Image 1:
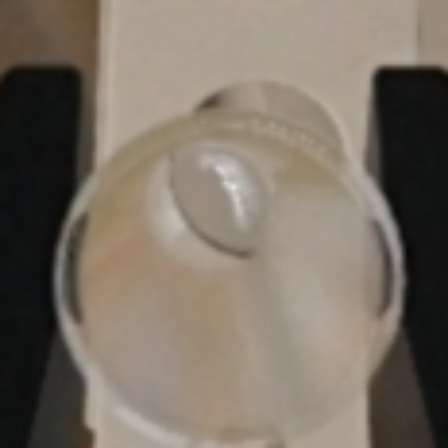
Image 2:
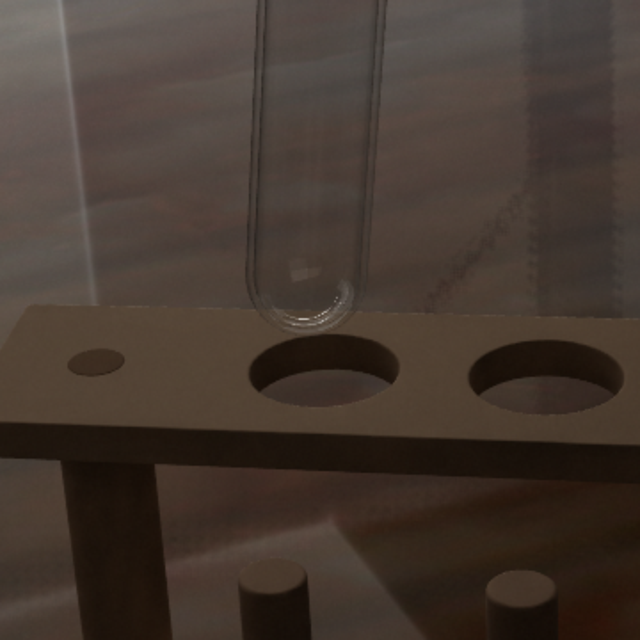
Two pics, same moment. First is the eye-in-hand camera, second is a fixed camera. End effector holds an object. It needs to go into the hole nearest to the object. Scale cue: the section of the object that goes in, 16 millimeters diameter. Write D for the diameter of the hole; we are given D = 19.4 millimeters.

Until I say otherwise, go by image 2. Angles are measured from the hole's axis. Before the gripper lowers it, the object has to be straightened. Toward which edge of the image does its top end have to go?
Left
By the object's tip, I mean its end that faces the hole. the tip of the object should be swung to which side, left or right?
right
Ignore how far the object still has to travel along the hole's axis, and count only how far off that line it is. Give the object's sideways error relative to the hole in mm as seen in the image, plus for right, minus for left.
-2.4 mm
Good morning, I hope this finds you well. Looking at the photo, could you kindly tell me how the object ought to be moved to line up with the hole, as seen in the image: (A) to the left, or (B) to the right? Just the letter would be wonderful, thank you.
B
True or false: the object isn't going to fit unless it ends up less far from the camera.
True
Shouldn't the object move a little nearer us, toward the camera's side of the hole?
Yes
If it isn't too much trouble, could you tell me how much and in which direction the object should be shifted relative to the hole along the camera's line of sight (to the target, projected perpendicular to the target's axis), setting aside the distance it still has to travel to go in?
6.1 mm toward the camera
